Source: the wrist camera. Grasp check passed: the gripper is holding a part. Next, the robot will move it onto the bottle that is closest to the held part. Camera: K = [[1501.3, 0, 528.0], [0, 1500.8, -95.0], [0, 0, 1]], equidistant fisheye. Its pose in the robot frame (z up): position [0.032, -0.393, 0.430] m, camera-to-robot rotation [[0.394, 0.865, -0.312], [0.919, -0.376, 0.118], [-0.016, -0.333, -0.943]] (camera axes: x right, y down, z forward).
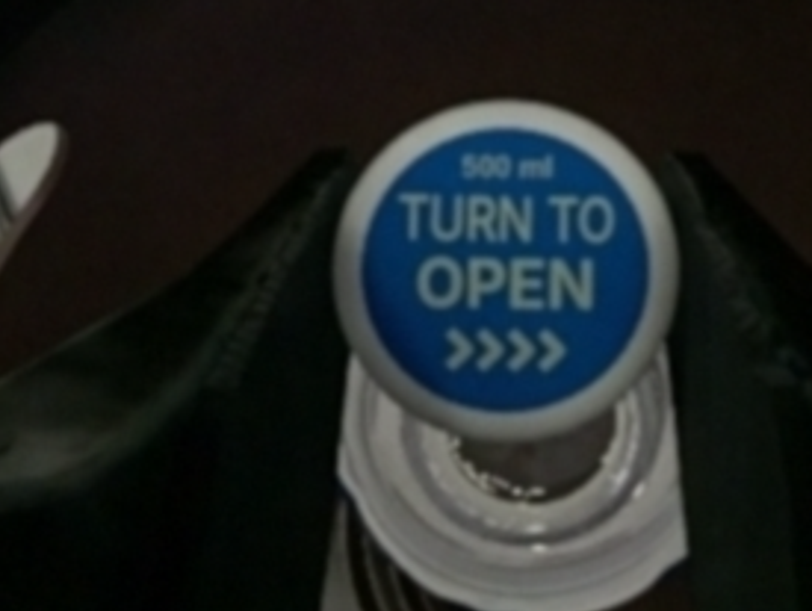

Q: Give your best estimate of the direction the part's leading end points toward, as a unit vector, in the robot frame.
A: [-0.02, 0.00, -1.00]

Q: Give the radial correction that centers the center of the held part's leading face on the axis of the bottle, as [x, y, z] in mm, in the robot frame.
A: [13.2, -4.1, 0.0]

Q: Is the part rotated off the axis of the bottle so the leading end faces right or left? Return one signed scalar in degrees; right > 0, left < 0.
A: 0

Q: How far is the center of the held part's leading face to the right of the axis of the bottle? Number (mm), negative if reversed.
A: -1.4

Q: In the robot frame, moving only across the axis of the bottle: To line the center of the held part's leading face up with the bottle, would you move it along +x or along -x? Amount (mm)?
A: 13.2 mm +x

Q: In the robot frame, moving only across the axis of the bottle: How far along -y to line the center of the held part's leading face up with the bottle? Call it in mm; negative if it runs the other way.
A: 4.1

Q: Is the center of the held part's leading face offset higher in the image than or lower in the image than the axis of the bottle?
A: Higher

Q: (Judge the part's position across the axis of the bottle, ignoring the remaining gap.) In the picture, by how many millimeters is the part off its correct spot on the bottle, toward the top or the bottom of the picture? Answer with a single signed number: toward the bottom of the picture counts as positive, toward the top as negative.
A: -13.8 mm
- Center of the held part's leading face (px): (508, 281)
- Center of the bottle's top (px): (528, 423)
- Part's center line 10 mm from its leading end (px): (506, 273)
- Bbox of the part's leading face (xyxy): [347, 122, 671, 442]
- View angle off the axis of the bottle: 1 deg
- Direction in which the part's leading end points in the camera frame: [0.01, 0.31, 0.95]
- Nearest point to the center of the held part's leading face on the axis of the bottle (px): (523, 425)
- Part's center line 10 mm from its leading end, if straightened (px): (505, 271)
